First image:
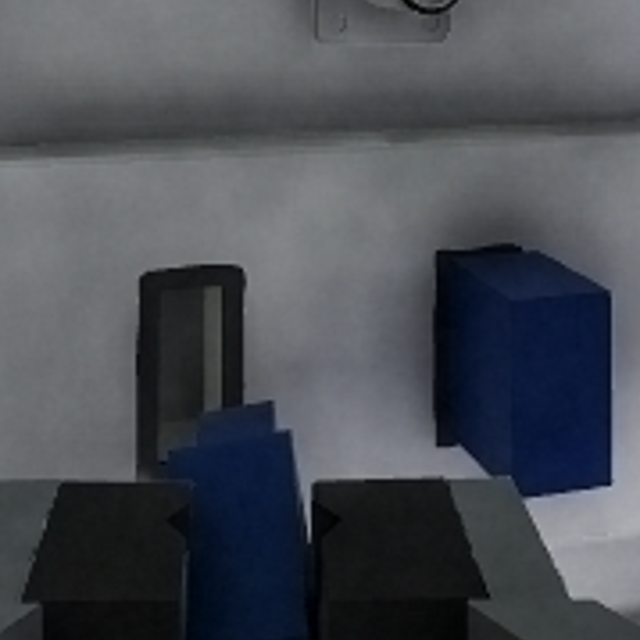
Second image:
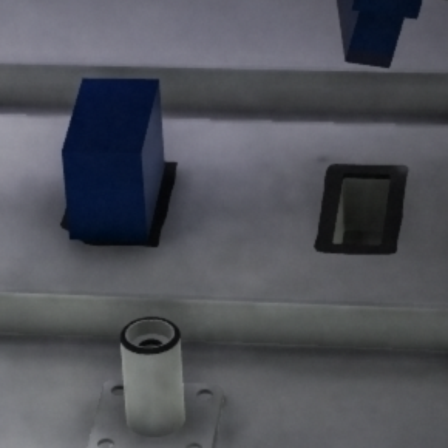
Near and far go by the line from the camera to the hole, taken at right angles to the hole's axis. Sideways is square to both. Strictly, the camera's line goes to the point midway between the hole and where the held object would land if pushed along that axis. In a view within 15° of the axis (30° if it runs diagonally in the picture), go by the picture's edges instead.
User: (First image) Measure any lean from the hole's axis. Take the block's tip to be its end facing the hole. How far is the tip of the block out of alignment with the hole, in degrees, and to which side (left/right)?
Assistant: 12.6 degrees, right

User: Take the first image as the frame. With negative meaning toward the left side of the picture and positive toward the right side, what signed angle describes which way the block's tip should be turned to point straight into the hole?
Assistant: -12.6°

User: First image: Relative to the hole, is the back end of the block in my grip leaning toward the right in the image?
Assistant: No

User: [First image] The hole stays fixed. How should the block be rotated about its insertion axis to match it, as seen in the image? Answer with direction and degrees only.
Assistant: clockwise 9.7 degrees

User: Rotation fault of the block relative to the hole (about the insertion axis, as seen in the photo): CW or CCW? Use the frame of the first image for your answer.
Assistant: CCW

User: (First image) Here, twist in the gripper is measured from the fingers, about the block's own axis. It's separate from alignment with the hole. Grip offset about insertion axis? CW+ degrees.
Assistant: -9.7°

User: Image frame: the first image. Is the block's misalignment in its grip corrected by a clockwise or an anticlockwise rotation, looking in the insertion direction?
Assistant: Clockwise

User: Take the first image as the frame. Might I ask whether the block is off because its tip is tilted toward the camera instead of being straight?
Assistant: No

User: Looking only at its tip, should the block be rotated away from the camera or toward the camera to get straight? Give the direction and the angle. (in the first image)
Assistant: Toward the camera, 7.0°
